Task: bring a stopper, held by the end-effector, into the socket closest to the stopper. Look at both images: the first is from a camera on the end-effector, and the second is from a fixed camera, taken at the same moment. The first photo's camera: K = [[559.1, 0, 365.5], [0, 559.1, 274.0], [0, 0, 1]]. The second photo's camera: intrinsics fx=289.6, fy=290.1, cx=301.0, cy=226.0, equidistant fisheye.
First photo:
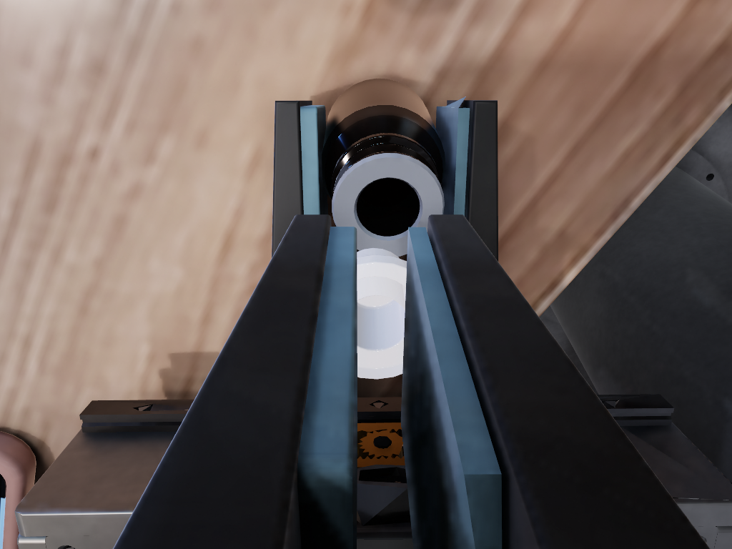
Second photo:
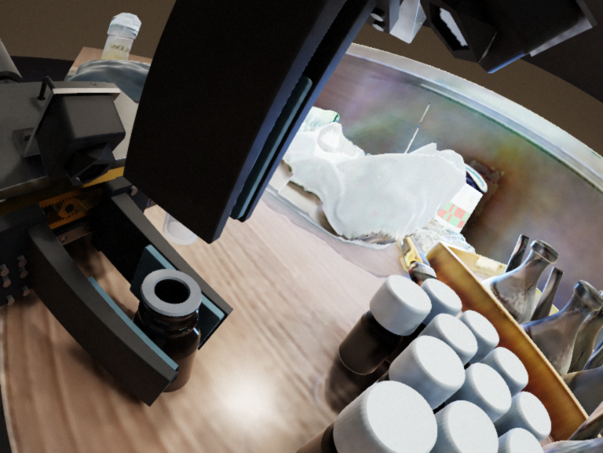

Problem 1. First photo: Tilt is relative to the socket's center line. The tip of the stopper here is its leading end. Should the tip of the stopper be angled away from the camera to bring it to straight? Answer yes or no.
no
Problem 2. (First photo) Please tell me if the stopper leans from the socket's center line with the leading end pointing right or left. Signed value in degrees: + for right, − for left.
0
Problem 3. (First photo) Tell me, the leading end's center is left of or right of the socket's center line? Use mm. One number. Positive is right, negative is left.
-3.3
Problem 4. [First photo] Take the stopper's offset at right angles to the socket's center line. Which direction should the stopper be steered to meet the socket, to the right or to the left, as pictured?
It should be steered to the right.
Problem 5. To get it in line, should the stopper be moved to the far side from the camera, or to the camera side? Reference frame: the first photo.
To the camera side, 2.8 mm.
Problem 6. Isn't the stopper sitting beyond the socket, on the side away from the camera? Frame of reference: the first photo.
Yes
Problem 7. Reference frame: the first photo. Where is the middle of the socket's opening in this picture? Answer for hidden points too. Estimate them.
x=388, y=209
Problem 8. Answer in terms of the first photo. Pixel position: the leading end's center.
x=373, y=279
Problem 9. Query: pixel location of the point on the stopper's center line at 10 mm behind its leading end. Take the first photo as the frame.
x=375, y=314
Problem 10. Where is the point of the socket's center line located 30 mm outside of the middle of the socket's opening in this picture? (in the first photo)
x=401, y=309
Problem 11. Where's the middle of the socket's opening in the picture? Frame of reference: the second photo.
x=171, y=289
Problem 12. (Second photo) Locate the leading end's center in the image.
x=179, y=233
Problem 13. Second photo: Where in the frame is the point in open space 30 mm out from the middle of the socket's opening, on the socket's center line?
x=191, y=202
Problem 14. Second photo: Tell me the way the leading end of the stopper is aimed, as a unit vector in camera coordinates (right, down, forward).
[-0.46, 0.79, 0.41]
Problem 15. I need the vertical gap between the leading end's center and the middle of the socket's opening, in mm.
17.6
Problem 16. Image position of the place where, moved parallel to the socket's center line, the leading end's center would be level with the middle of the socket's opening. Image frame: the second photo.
x=170, y=279
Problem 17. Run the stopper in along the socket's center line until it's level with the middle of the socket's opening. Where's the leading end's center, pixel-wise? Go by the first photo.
x=370, y=226
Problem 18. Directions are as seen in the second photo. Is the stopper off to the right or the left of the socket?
It's off to the left.
